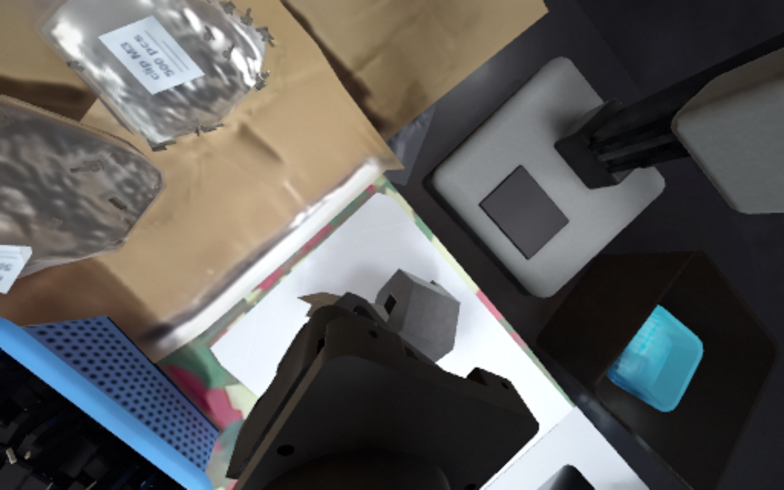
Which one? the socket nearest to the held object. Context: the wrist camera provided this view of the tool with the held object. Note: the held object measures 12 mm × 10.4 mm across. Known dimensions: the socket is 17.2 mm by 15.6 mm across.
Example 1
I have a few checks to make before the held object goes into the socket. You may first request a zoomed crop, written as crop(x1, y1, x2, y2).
crop(290, 230, 450, 390)
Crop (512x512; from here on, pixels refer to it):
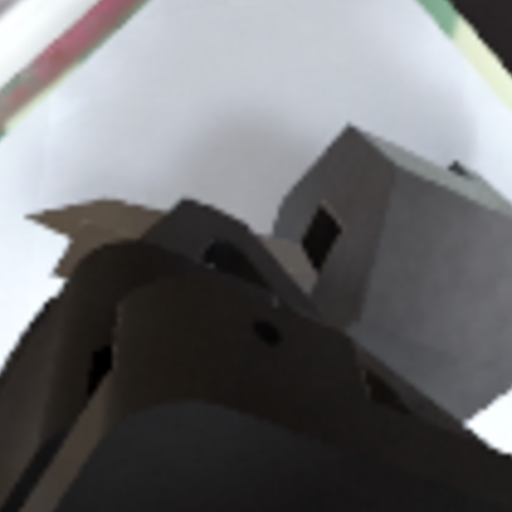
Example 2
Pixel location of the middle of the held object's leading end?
[295, 282]
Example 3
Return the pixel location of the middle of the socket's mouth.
[313, 250]
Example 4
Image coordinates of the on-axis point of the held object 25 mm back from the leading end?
[193, 260]
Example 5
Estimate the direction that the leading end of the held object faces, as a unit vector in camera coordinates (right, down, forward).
[0.76, 0.32, 0.56]
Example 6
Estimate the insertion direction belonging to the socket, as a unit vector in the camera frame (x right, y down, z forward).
[0.84, 0.42, 0.34]
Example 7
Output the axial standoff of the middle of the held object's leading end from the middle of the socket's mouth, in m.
0.0025
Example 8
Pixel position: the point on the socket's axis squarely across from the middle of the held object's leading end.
[303, 246]
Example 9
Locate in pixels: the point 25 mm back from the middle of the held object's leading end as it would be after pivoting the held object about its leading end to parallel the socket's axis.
[187, 241]
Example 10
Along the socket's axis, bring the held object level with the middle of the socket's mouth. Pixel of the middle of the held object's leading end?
[305, 286]
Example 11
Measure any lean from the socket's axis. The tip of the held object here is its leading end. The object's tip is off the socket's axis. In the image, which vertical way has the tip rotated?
Up
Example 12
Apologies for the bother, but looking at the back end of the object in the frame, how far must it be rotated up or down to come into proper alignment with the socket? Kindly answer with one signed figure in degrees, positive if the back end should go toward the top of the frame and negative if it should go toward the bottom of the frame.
+7°
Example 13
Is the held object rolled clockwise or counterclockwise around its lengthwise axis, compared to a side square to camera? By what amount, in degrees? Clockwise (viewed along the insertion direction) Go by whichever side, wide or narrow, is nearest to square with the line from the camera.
Unclear from this view: probably between 58 degrees clockwise and 20 degrees clockwise. I'd look again from closer, or from another side.
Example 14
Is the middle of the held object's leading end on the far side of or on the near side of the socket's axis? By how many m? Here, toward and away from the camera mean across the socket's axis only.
Hard to tell from this view: probably between 0.0100 m to the near side and 0.0010 m to the far side. I'd look again from closer, or from another side.
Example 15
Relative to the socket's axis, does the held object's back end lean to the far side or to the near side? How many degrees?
13 degrees to the near side
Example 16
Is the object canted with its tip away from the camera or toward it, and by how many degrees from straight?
Tip away from the camera, 13°
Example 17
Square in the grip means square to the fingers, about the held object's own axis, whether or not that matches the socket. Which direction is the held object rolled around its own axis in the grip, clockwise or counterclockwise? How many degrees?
Hard to tell from this view: somewhere between 19 degrees clockwise and 20 degrees counterclockwise. A closer look or another angle would help.
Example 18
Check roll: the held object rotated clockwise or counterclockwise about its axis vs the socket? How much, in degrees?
Unclear from this view: probably between 43 degrees clockwise and 4 degrees clockwise. I'd look again from closer, or from another side.
